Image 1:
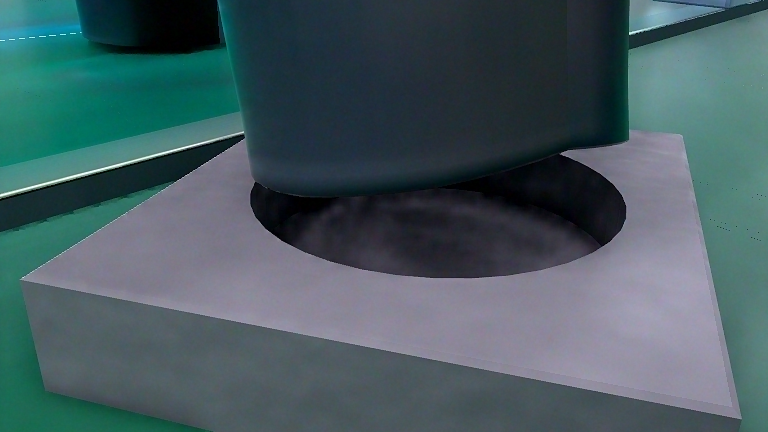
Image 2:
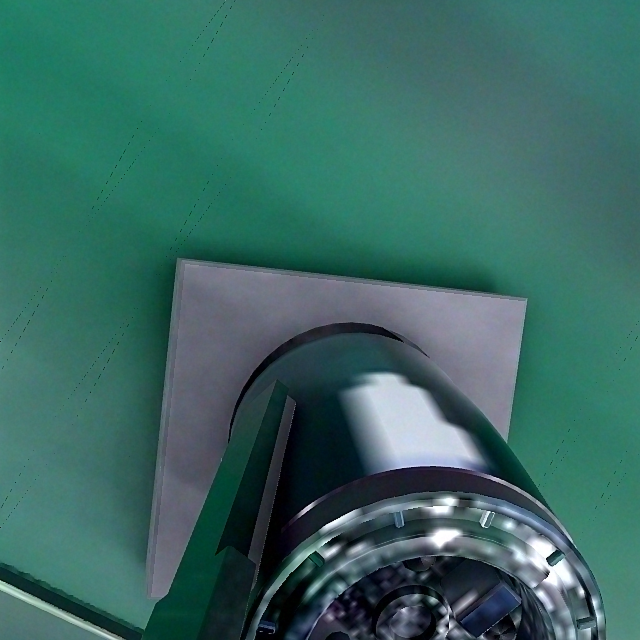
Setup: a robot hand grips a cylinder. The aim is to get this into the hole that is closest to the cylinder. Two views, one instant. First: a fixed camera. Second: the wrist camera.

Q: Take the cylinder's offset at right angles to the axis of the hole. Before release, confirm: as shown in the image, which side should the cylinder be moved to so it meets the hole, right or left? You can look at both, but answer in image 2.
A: Right
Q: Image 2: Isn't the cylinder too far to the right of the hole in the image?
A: No
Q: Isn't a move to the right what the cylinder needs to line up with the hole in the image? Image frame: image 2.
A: Yes
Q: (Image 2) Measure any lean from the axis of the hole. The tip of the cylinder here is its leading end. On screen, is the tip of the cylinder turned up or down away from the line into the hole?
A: up
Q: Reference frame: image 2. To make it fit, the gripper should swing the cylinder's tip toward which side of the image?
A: Left
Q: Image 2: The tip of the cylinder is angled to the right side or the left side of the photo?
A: It is angled to the right side.
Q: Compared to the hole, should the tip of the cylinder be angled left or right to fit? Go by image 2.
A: Left.
